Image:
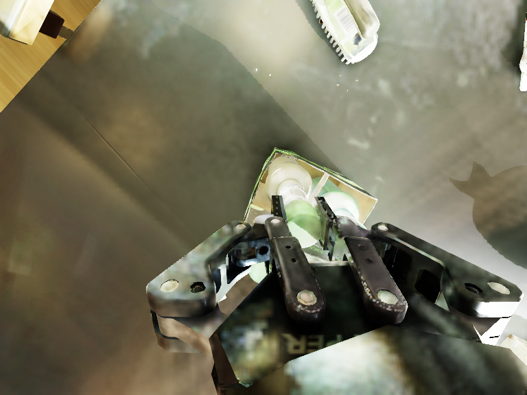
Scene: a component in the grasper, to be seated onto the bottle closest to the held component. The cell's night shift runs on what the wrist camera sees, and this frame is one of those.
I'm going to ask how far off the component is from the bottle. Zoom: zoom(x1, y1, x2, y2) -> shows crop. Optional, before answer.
zoom(230, 160, 330, 260)
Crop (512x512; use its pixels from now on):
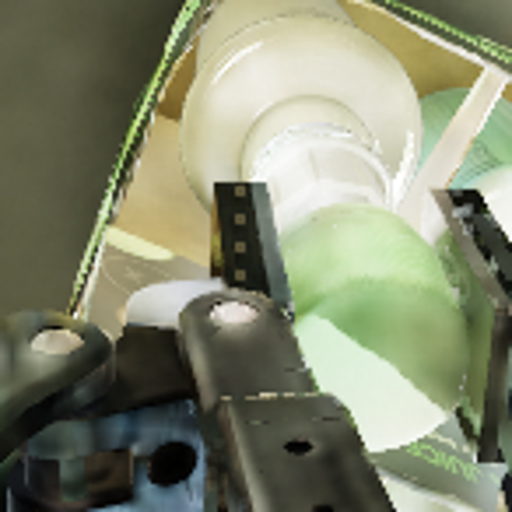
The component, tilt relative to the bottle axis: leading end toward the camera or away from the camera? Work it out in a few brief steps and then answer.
Leading end at (345, 283)
20 mm back along its center line: (369, 358)
If it were straight, that would be at (363, 341)
The difference has a component of 19.0 px away from the camera
At about 7.48 px/mm, that's 19.0 / 7.48 = 2.5 mm
Its rear end leans asin(2.5 / 20) = 7° that way, so its leading end points toward the camera
Answer: Toward
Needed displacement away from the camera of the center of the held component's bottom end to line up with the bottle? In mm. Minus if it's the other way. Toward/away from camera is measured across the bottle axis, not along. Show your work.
Leading end at (345, 283), bottle at (332, 244)
Gap along the axis ≈ 13.1 mm
Pushed straight on, it lands at (336, 252)
Its miss has a component of 9.7 px away from the camera
Scale that way ≈ 6.35 px/mm
Offset = 9.7 / 6.35 = 1.5 mm
Answer: -1.5
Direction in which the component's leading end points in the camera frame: [-0.02, -0.39, 0.92]
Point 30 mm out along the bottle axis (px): (354, 320)
